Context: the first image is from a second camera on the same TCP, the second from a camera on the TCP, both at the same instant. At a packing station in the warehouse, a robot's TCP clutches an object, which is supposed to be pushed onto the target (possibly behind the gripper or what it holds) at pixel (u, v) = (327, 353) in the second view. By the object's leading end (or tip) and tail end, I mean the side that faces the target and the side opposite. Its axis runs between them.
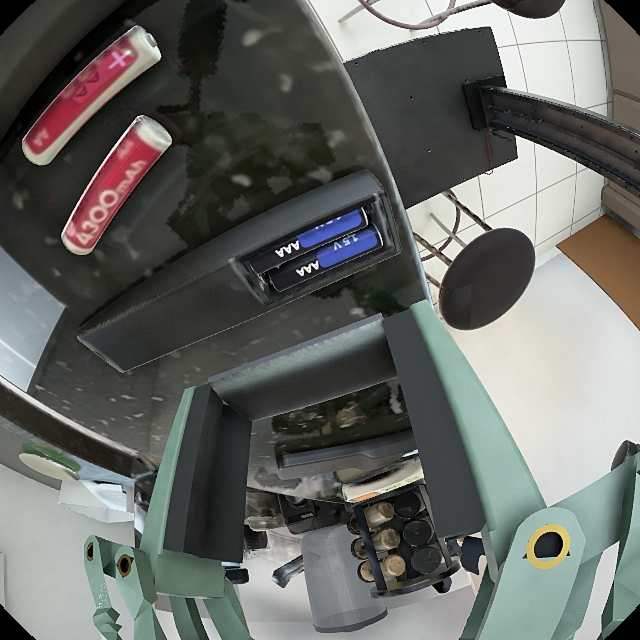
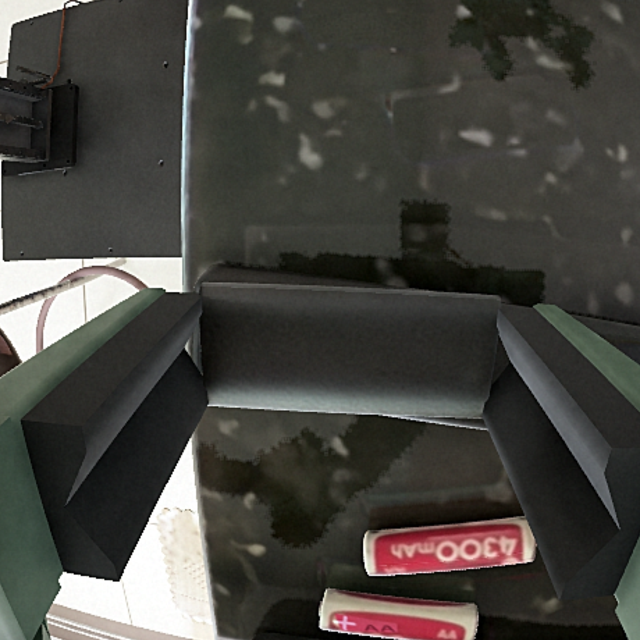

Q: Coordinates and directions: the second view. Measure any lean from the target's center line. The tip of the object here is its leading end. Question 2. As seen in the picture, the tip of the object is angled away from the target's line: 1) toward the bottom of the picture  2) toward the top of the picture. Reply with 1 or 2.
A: 2

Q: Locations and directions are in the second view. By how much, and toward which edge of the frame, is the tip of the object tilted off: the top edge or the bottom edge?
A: 9° toward the top edge

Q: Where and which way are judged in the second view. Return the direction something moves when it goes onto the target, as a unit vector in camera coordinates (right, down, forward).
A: [0.14, -0.22, 0.96]

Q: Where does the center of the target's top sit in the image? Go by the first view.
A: (298, 266)

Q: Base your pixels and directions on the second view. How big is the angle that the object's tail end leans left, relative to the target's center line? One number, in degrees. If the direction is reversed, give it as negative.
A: -7

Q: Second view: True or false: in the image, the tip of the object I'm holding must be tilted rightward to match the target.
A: True

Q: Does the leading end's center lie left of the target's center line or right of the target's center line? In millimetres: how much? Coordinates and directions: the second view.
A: 10.0 mm right

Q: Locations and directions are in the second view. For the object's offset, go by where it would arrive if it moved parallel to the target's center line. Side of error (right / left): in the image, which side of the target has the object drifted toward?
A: Right

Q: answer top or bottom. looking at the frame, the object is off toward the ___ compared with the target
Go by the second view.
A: top

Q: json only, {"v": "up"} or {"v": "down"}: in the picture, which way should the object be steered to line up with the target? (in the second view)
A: {"v": "down"}

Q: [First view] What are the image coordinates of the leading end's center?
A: (305, 375)

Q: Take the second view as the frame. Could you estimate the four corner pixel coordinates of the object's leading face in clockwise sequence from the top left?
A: (202, 281), (498, 295), (481, 415), (209, 403)

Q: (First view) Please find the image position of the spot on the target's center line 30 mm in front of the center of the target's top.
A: (316, 327)

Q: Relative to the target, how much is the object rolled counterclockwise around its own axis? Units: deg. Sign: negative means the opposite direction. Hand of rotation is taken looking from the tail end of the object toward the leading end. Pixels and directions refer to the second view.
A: 4

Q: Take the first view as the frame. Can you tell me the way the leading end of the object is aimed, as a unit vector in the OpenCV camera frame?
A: [-0.05, -0.64, 0.77]

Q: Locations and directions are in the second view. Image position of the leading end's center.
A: (348, 351)

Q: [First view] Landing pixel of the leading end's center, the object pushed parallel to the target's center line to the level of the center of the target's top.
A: (287, 296)

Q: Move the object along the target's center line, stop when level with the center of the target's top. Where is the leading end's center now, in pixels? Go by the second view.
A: (366, 319)

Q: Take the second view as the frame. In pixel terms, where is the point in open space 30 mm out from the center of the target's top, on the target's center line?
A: (302, 386)

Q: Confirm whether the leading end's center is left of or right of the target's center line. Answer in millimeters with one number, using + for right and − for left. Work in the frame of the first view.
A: -6.4
